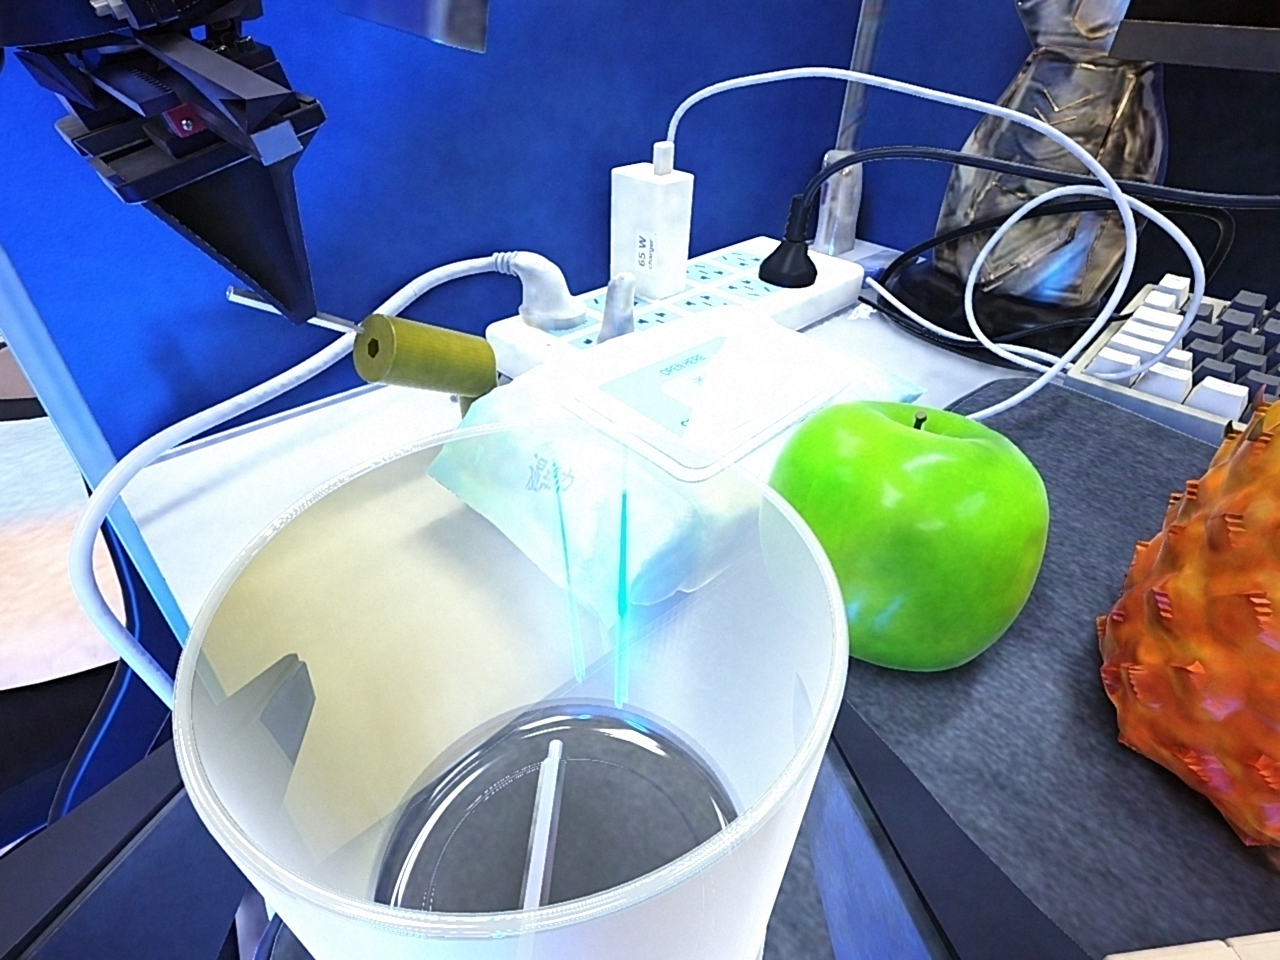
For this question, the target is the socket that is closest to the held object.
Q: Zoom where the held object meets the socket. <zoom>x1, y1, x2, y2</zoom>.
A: <zoom>300, 280, 410, 390</zoom>
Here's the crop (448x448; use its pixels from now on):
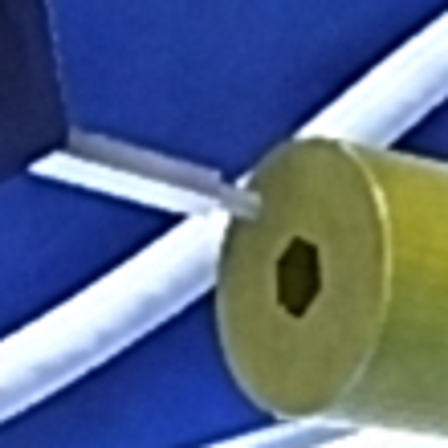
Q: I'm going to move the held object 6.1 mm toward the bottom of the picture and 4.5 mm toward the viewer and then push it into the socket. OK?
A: Not yet. Tilt the held object's rear end 4° toward the bottom of the picture and 6° toward the viewer, pivoting on its leading end. Then make that move, and slide it straight in.
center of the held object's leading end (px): [255, 206]
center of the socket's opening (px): [298, 276]
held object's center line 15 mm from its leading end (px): [111, 165]
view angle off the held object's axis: 63°
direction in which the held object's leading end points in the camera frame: [0.62, 0.10, 0.78]
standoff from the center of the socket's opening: 2.8 mm
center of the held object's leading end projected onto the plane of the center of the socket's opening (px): [280, 211]
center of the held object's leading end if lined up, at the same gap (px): [273, 272]
